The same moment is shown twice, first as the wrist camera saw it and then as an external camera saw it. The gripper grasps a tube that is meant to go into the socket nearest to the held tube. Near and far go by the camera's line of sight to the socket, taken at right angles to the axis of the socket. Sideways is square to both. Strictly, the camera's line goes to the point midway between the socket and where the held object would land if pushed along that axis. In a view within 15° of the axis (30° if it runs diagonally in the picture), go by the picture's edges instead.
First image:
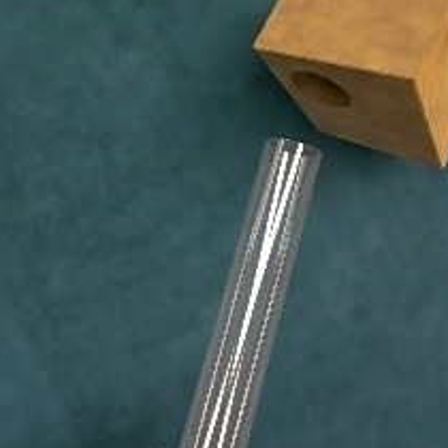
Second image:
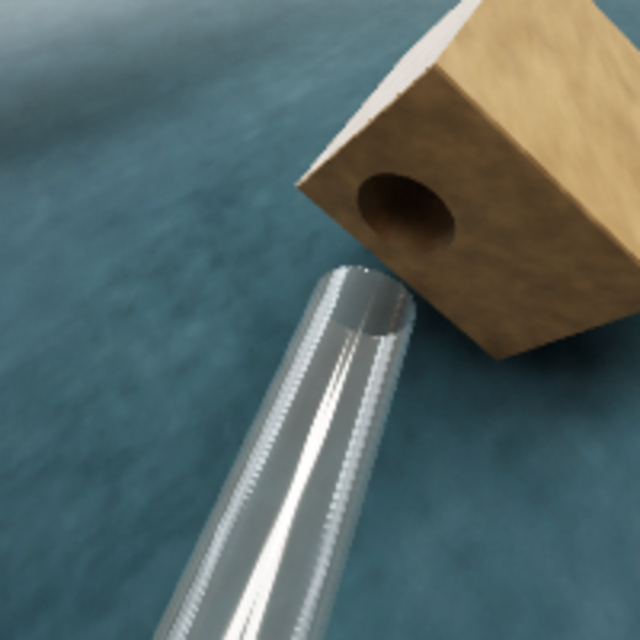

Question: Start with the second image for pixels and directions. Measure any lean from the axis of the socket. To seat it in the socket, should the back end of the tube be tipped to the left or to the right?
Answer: left

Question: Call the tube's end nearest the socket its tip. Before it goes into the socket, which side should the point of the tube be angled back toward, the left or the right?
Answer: It should be angled back toward the right.

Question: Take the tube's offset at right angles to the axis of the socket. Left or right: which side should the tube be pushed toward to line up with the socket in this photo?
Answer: left

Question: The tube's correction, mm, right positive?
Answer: -2.3 mm

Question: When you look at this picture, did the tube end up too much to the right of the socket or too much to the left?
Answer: right

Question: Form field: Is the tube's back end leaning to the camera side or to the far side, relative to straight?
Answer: The back end leans 9° to the camera side.

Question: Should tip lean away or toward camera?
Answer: toward

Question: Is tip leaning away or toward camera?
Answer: away
